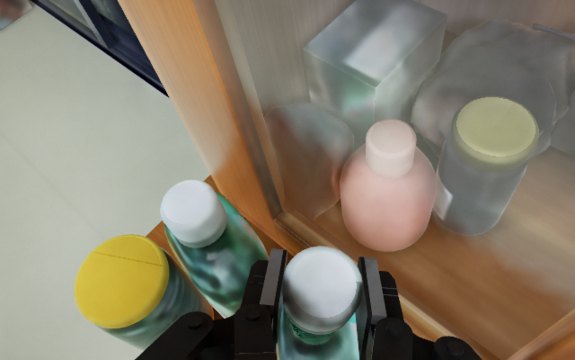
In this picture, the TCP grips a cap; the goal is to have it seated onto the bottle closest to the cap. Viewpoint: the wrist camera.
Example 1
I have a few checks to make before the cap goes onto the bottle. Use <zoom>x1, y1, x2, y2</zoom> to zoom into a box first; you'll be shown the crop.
<zoom>270, 230, 390, 350</zoom>
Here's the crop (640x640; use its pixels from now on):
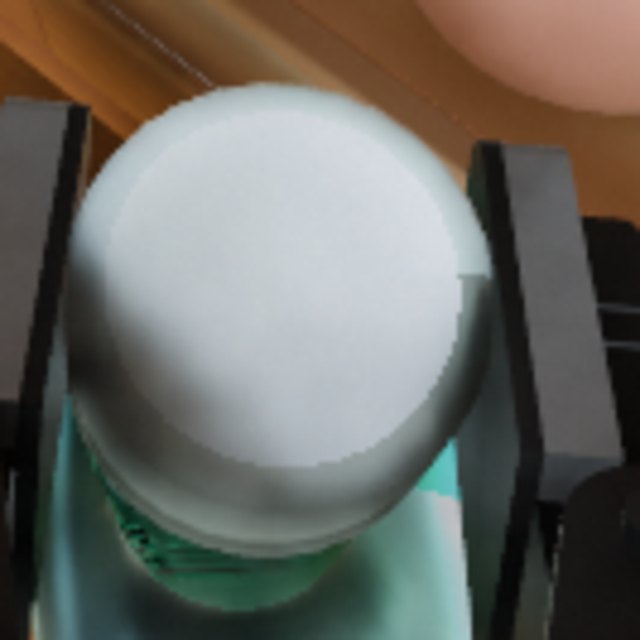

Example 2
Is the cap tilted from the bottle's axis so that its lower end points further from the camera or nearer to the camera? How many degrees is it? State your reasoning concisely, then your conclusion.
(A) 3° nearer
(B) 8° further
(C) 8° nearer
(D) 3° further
Lower end at (260,351)
20 mm back along its center line: (278,296)
If it were straight, that would be at (237,267)
The difference has a component of 38.7 px nearer to the camera
At about 13.49 px/mm, that's 38.7 / 13.49 = 2.9 mm
Its upper end leans asin(2.9 / 20) = 8° that way, so its lower end points further from the camera
Answer: B

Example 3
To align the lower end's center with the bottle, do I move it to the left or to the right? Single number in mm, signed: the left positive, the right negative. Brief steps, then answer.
Lower end at (260,351), bottle at (214,413)
Gap along the axis ≈ 14.3 mm
Pushed straight on, it lands at (275,403)
Its miss has a component of 60.5 px to the right
Scale that way ≈ 11.96 px/mm
Offset = 60.5 / 11.96 = 5.1 mm
Answer: 5.1

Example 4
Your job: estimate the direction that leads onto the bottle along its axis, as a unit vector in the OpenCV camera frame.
[0.14, 0.51, 0.85]

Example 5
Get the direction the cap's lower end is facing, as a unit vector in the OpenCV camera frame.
[0.00, 0.42, 0.91]

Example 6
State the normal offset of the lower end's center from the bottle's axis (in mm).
5.1
